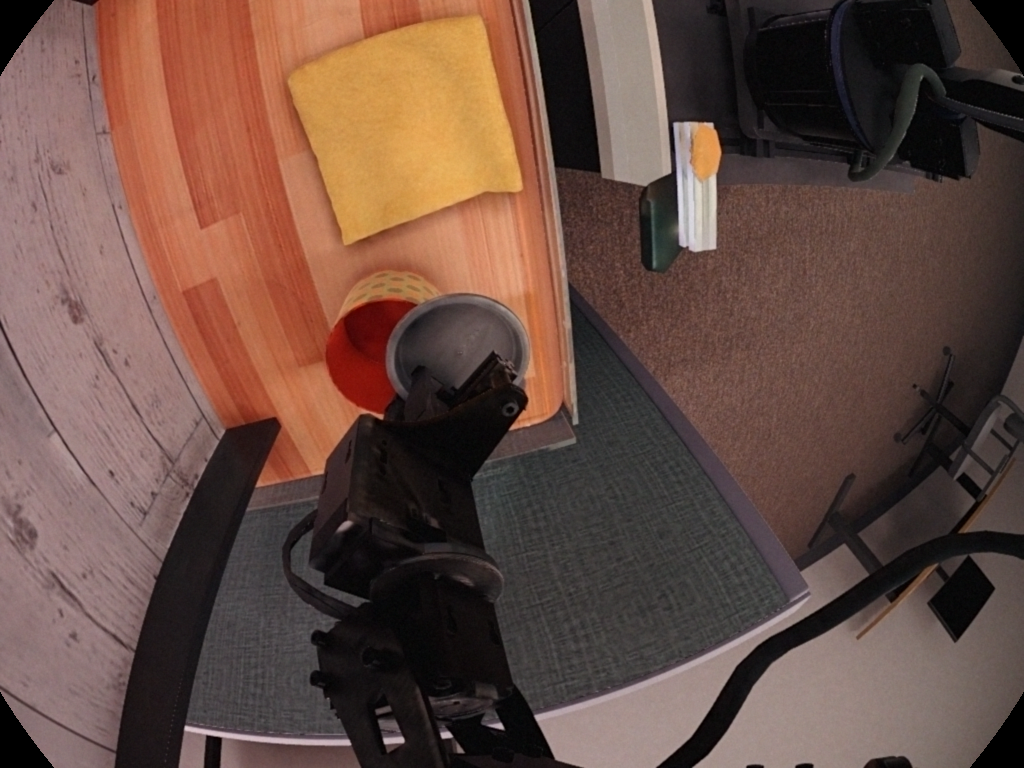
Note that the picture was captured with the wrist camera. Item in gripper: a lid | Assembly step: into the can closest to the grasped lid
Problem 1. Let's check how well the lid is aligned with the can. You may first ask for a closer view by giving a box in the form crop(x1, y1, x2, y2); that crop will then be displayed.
crop(240, 160, 700, 620)
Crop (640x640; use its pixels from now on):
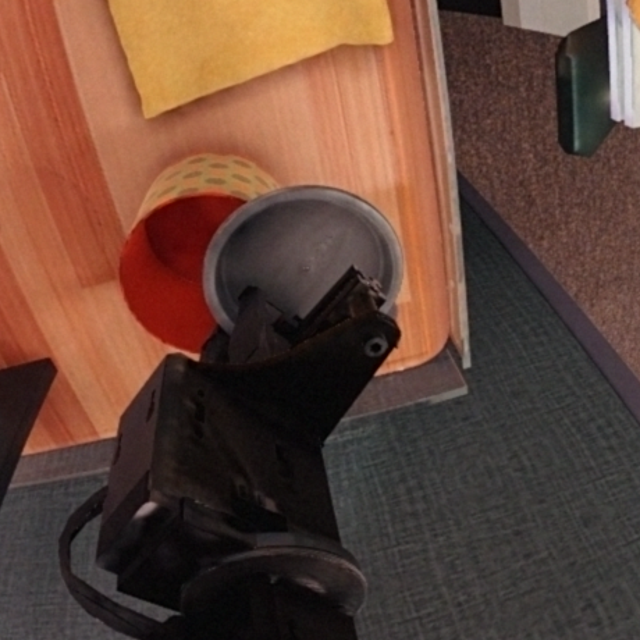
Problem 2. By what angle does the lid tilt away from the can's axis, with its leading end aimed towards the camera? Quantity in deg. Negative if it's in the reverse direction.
5
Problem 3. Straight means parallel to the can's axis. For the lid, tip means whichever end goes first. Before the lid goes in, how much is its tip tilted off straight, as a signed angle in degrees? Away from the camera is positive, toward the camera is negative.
-5°
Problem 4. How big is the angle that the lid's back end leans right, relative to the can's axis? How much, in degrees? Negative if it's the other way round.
1
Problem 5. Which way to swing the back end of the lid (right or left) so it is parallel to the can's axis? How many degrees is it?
1° left
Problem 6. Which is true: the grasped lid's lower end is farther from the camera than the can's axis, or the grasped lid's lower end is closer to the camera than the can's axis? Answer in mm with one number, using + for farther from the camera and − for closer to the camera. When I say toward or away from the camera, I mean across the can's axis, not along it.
-5.5
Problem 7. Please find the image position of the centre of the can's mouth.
(208, 279)
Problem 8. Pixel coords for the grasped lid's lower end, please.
(302, 269)
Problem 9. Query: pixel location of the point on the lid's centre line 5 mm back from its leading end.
(304, 278)
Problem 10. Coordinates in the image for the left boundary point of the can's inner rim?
(122, 284)
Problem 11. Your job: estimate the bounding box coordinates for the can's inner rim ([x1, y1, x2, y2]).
[122, 195, 297, 353]
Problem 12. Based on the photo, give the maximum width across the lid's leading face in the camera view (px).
166
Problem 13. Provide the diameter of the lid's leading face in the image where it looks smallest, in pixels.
140
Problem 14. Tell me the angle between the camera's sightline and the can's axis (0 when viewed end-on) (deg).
28
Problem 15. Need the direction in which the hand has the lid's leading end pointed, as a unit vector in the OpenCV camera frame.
[-0.21, -0.59, 0.78]
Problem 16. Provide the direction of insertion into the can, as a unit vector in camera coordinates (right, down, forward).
[-0.21, -0.51, 0.83]
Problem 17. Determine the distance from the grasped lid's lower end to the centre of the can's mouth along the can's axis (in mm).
6.4
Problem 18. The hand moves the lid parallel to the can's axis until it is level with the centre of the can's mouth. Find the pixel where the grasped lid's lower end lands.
(301, 261)
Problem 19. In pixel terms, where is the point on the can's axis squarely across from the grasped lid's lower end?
(207, 288)
